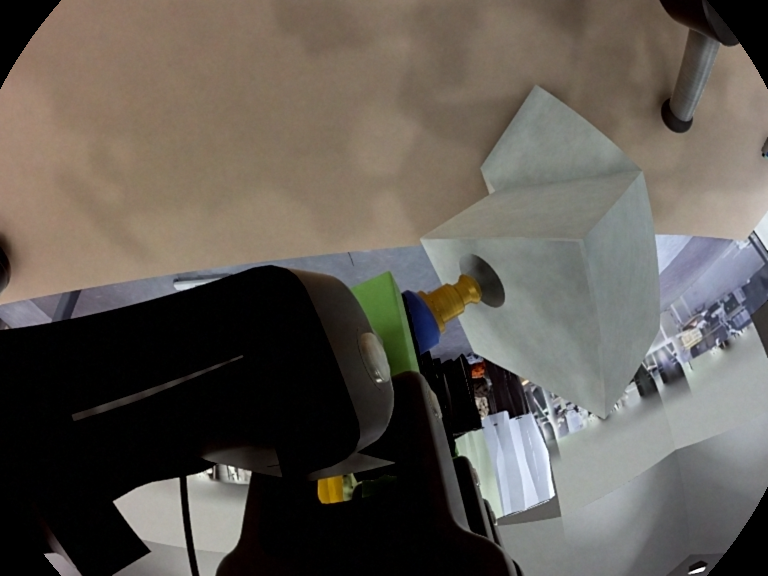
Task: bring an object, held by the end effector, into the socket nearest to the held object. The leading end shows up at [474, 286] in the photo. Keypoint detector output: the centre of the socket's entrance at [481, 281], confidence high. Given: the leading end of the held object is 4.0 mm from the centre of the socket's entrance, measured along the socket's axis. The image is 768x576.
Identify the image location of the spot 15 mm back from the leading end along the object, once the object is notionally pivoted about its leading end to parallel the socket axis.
[436, 314]
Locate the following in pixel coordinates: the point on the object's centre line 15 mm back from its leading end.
[432, 311]
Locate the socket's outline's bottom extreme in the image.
[500, 306]
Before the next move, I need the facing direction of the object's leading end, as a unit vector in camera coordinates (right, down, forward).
[0.87, -0.48, 0.11]
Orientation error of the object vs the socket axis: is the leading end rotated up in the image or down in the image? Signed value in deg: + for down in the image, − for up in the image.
6
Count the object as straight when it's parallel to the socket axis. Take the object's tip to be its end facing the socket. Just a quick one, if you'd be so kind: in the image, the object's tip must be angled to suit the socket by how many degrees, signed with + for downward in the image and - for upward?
-6°
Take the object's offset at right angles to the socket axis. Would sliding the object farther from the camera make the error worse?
No
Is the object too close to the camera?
Yes.
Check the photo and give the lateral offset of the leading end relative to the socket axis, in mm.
2
